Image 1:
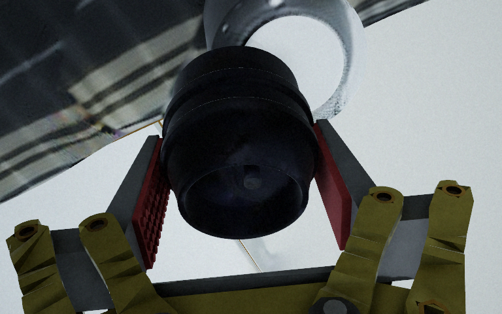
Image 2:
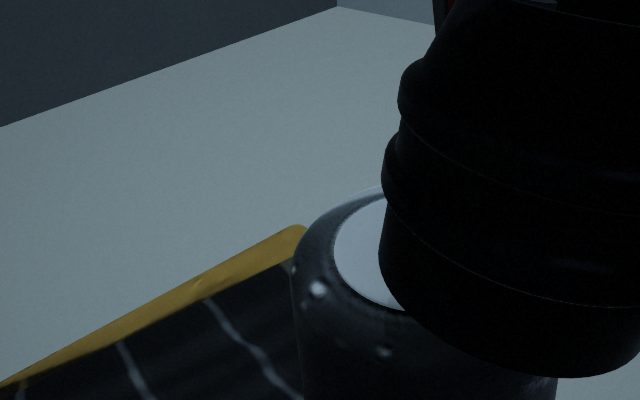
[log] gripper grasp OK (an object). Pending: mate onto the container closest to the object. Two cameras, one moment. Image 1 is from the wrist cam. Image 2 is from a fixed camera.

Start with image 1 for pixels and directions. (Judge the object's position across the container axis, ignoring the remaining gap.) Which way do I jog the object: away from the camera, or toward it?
toward
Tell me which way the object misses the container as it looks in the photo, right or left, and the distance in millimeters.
Left, 28.5 millimeters
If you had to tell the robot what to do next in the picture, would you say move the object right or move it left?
I'd say move it right.
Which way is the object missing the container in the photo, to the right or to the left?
It's missing it to the left.
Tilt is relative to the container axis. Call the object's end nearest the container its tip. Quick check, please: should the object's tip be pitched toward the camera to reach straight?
No
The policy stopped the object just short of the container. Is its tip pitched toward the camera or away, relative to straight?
Its tip is pitched toward the camera.
